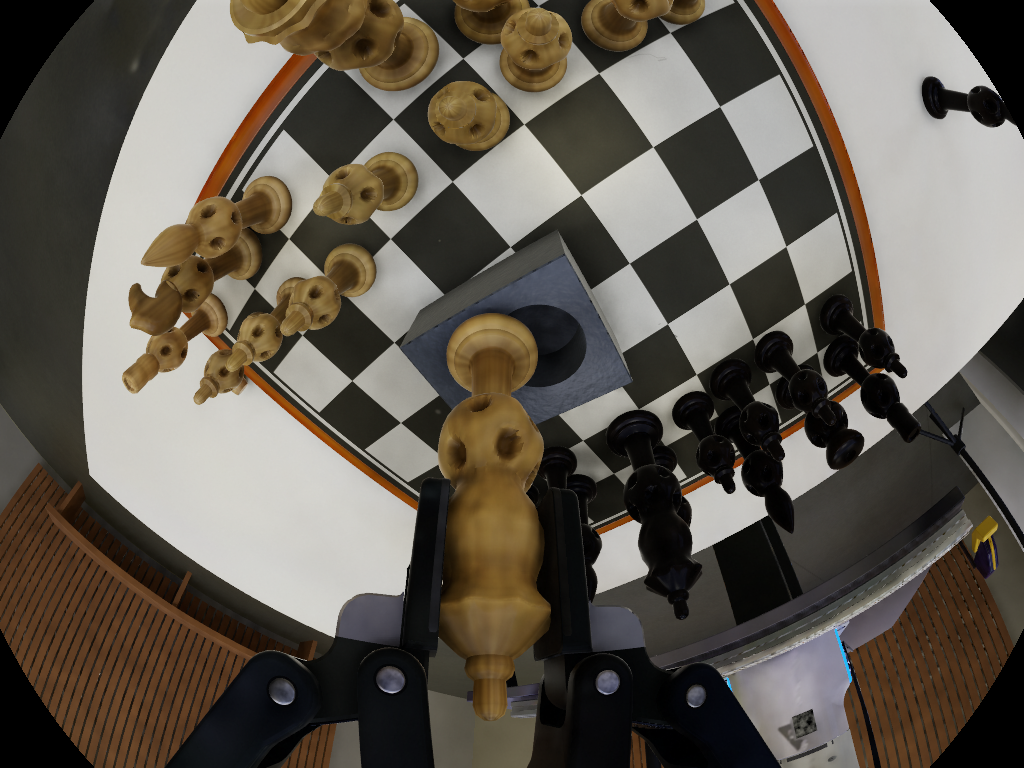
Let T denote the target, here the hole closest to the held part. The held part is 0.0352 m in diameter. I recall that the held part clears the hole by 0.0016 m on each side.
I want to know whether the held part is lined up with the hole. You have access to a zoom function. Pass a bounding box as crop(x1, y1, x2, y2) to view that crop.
crop(250, 258, 760, 768)
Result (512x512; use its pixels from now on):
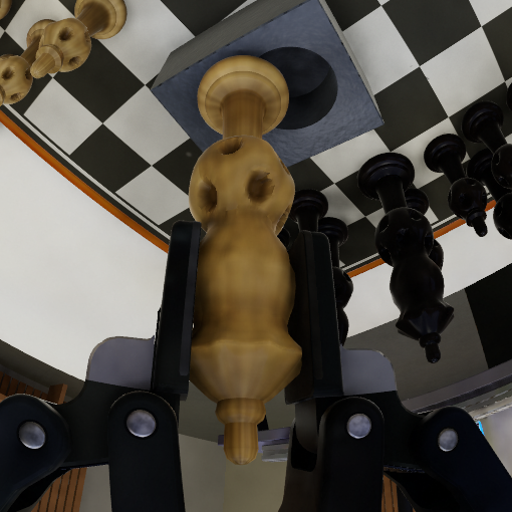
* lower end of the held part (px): (243, 94)
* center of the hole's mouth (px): (290, 90)
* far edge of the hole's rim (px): (286, 129)
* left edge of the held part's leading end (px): (198, 94)
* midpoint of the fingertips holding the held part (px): (245, 245)
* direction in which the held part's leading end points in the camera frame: [-0.04, -0.58, 0.82]
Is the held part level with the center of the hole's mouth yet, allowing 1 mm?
no
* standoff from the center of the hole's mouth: 4.7 mm
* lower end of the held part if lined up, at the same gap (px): (290, 96)
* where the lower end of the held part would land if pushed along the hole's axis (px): (244, 88)
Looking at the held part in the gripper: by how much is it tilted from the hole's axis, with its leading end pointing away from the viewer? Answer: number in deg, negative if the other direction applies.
1
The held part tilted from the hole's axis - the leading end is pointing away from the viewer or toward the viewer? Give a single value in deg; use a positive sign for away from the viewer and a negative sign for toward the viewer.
1
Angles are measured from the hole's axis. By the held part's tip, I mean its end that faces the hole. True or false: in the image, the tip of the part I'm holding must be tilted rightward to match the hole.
True
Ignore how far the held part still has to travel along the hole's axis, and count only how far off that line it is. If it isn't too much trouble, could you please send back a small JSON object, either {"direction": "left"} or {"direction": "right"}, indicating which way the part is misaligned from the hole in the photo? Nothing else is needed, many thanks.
{"direction": "left"}
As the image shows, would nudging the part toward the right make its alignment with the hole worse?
No
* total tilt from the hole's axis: 4 degrees
